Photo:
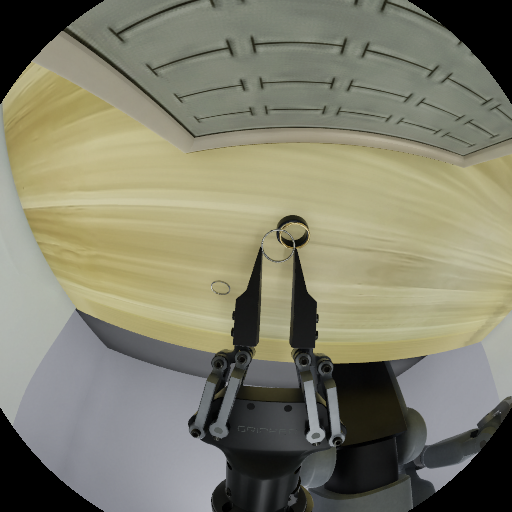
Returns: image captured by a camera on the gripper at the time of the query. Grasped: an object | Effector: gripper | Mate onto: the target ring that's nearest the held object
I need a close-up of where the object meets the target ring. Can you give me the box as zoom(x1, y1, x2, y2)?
zoom(240, 180, 350, 290)
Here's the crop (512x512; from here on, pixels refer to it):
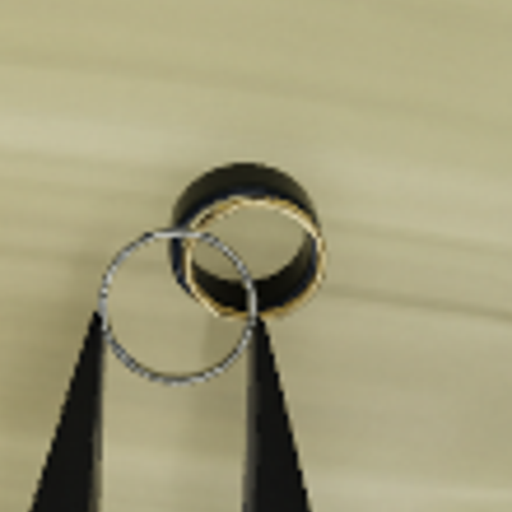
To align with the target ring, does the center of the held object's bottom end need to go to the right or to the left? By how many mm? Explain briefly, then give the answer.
Leading end at (177, 305), target ring at (255, 265)
Gap along the axis ≈ 14.0 mm
Pushed straight on, it lands at (177, 249)
Its miss has a component of 77.1 px to the left
Scale that way ≈ 6.82 px/mm
Offset = 77.1 / 6.82 = 11.3 mm
=> 11.3 mm right
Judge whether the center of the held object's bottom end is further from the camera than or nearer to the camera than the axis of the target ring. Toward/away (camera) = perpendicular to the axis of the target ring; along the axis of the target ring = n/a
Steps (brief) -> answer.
Leading end at (177, 305), target ring at (255, 265)
Gap along the axis ≈ 14.0 mm
Pushed straight on, it lands at (177, 249)
Its miss has a component of 20.1 px nearer to the camera
Scale that way ≈ 5.78 px/mm
Offset = 20.1 / 5.78 = 3.5 mm
=> nearer
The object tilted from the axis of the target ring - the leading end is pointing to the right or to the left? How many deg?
2° left
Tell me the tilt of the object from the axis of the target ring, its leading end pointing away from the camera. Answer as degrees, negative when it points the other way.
25
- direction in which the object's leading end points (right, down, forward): [0.11, -0.22, 0.97]
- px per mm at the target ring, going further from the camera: 5.7
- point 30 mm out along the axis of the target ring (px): (271, 398)
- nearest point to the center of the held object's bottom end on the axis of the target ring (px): (262, 321)
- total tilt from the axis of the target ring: 25°
